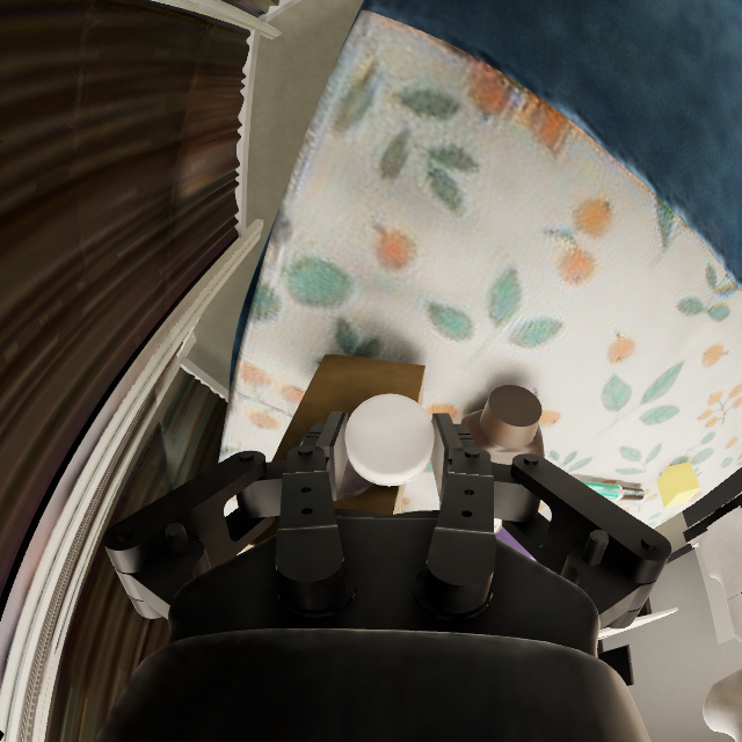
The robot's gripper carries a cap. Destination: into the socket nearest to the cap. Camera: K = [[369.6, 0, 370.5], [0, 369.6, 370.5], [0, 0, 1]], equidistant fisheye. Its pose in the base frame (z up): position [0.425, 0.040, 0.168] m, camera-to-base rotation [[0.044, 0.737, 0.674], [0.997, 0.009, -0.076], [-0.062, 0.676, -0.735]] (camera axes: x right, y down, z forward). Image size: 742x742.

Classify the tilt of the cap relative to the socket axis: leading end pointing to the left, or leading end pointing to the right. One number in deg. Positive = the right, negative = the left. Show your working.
Leading end at x=389, y=443
10 mm back along its center line: x=389, y=437
If it were straight, that would be at x=389, y=429
The difference has a component of 1.0 px to the left
At about 2.42 px/mm, that's 1.0 / 2.42 = 0.4 mm
Its back end leans asin(0.4 / 10) = 2° that way, so its leading end points to the right
=> 2
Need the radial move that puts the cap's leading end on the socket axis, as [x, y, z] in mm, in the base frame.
[0.0, -23.8, 2.1]
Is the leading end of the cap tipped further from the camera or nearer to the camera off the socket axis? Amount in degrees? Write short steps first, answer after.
If it were straight, the cap would be seen about 36° from end-on
It's seen about 16° from end-on
Its back end leans 36 - 16 = 20° nearer to the camera, so its leading end points further from the camera
=> 20 degrees further
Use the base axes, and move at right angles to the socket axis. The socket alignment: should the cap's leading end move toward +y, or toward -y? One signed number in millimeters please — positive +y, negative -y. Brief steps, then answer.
Move to the right ≈ -23.9 mm, along [0.00, 0.99, -0.16]
Move further from the camera ≈ 1.8 mm, along [0.00, -0.16, -0.99]
y: -23.9 × 0.99 + 1.8 × -0.16 = -23.9 mm
=> -23.9
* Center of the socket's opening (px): x=337, y=458
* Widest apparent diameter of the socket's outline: 87 px
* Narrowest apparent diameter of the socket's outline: 71 px
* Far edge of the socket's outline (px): x=335, y=424
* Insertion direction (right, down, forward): [0.04, 0.74, 0.67]
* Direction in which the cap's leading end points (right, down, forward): [0.05, 0.45, 0.89]
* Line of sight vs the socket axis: 35 degrees
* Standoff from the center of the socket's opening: 9.4 mm
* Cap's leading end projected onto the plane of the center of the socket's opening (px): x=389, y=455
